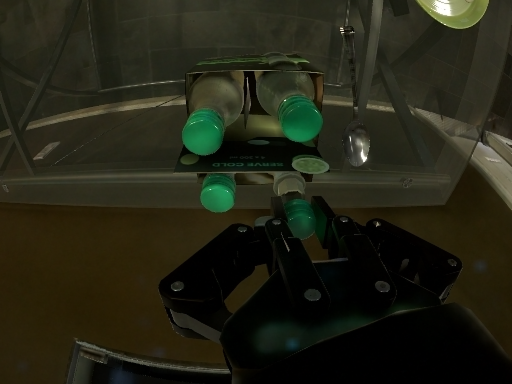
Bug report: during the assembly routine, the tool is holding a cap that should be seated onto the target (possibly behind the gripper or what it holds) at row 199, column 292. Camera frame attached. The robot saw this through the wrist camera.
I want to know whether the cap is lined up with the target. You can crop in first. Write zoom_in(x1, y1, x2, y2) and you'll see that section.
zoom_in(250, 170, 350, 270)
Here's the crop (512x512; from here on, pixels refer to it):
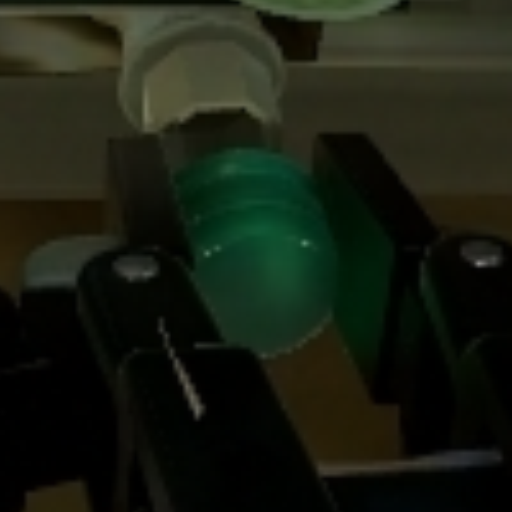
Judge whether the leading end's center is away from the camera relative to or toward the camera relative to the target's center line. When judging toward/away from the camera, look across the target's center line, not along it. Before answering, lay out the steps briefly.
Leading end at (232, 216), target at (217, 152)
Gap along the axis ≈ 9.0 mm
Pushed straight on, it lands at (223, 173)
Its miss has a component of 21.6 px away from the camera
Scale that way ≈ 4.94 px/mm
Offset = 21.6 / 4.94 = 4.4 mm
=> Away
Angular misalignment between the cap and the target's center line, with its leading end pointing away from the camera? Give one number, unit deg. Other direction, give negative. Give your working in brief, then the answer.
If it were straight, the cap would be seen about 47° from end-on
It's seen about 43° from end-on
Its tail end leans 47 - 43 = 4° toward the camera, so its leading end points away from the camera
=> 4
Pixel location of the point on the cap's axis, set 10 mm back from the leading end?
(244, 266)
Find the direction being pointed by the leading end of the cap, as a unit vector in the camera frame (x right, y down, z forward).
[-0.03, -0.60, 0.80]
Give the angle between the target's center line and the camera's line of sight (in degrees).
44
